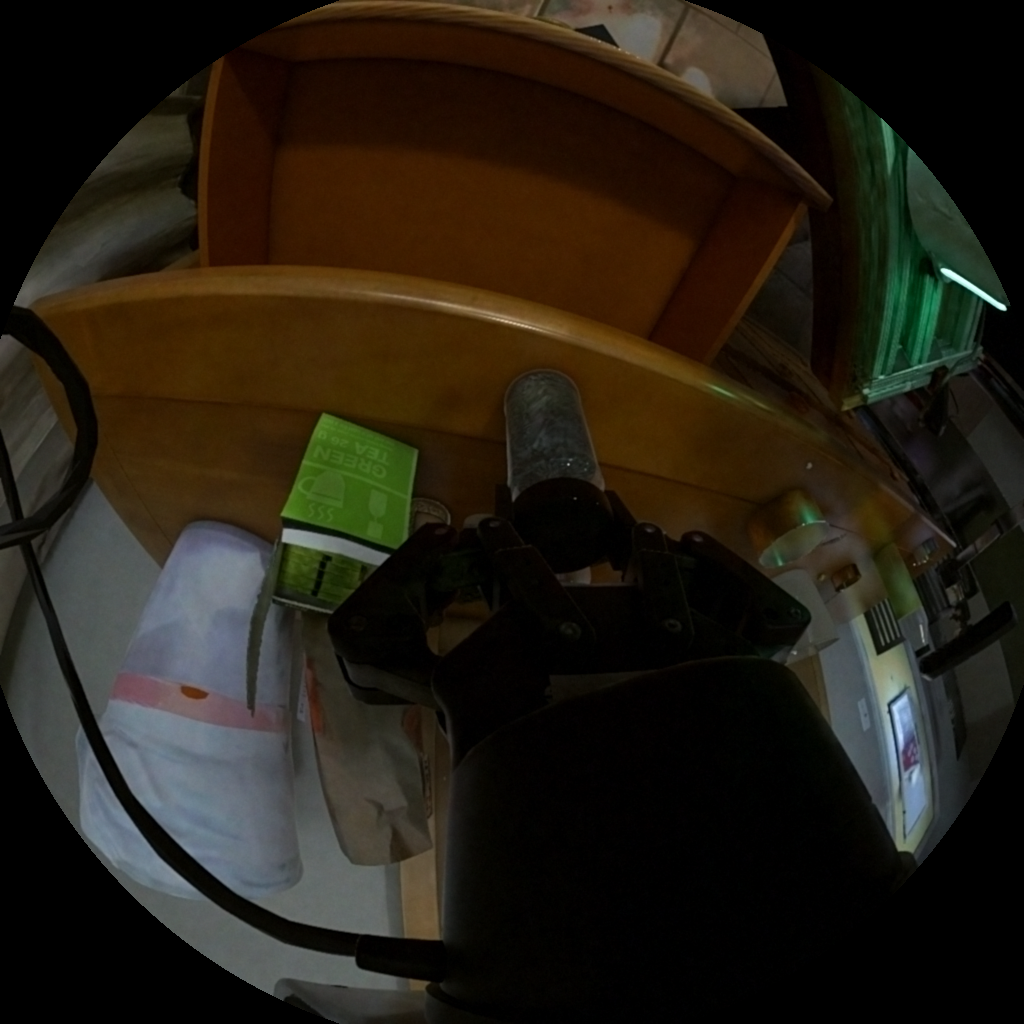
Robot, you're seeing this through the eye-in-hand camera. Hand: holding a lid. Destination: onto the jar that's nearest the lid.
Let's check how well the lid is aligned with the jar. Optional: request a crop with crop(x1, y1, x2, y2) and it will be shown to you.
crop(450, 390, 650, 590)
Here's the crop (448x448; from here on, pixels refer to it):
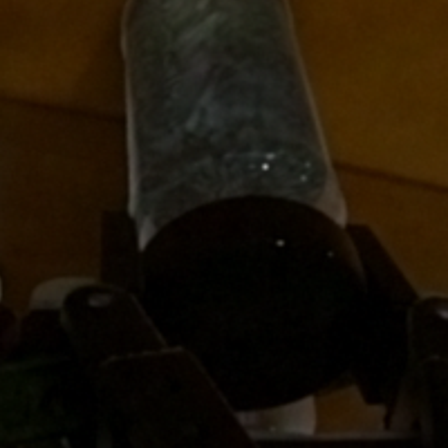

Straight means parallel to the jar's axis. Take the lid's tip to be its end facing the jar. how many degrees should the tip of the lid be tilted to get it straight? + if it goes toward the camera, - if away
+11°

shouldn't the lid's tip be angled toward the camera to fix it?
yes

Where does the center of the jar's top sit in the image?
[239, 235]

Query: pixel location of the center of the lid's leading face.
[245, 288]

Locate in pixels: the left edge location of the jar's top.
[131, 251]

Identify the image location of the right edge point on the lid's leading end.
[360, 270]

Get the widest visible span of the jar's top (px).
217

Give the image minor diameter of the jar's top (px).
137

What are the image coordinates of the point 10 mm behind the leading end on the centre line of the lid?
[251, 325]

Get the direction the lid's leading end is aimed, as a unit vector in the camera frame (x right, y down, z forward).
[-0.01, -0.67, 0.75]

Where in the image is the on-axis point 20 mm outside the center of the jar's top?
[251, 318]

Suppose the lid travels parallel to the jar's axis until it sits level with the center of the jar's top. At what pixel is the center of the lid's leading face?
[237, 235]
